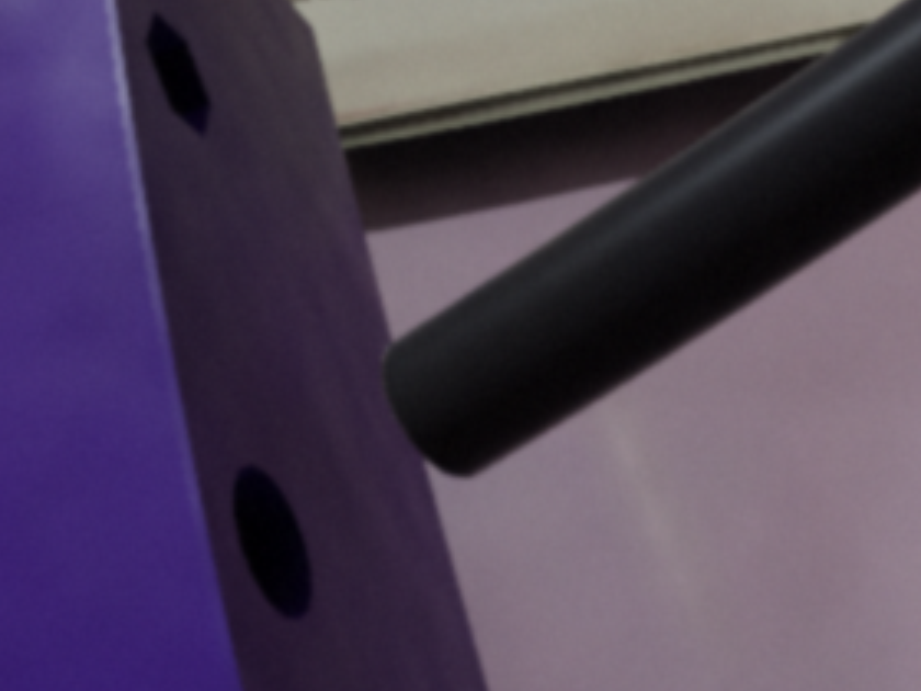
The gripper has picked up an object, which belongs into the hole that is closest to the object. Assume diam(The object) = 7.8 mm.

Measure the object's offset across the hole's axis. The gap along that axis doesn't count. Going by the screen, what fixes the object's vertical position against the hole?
Bring it lower

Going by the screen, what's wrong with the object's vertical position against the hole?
It's high

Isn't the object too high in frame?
Yes

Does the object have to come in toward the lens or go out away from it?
out

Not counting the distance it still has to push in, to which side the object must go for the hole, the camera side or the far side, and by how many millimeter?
To the far side, 7.7 mm.

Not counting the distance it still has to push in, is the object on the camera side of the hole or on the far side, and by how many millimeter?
On the camera side, 7.7 mm.

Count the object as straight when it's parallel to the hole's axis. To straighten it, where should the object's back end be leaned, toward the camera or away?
It should be leaned away from the camera.

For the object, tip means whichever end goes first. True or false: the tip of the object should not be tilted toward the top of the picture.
False

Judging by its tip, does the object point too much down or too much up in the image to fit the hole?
down

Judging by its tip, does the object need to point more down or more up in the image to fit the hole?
up
